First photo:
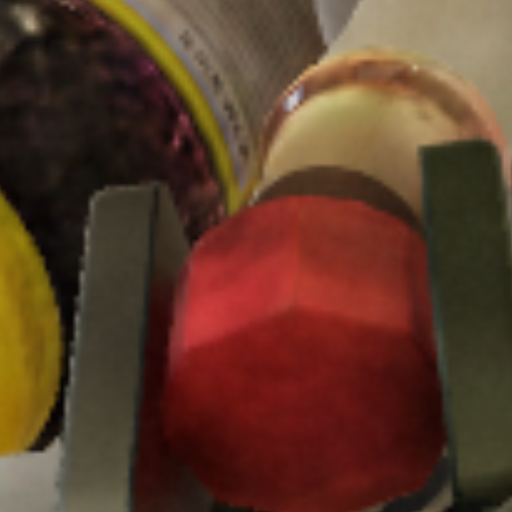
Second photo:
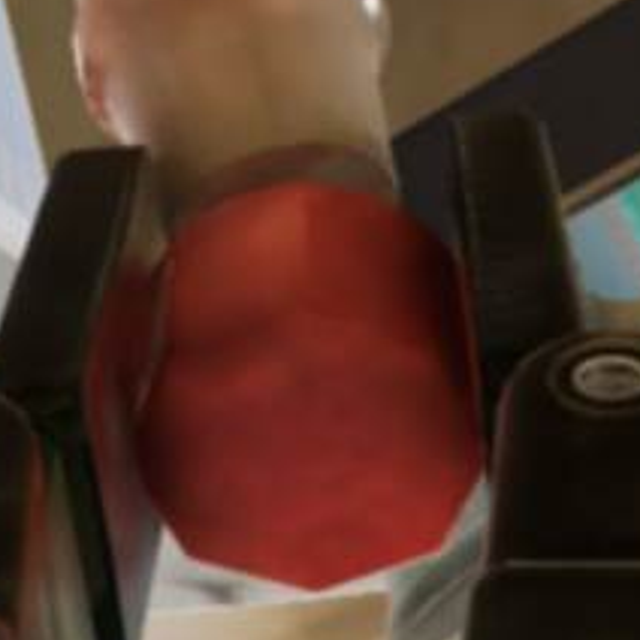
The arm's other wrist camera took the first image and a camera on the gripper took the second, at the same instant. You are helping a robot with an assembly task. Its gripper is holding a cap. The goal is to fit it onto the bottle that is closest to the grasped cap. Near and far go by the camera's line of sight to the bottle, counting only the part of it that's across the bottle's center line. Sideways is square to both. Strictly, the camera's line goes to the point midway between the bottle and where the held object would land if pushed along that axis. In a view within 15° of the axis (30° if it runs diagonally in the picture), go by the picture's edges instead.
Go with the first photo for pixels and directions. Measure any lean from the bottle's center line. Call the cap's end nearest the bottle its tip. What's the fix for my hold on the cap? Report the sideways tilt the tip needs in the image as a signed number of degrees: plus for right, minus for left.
18°
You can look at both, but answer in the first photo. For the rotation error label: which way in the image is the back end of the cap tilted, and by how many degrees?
Right, 18°
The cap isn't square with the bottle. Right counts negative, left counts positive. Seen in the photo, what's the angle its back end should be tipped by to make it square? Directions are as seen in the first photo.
18°
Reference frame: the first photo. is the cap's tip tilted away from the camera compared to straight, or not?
no
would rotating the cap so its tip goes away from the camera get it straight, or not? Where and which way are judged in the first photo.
yes
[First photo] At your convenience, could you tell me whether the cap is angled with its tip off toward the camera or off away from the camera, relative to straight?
Toward
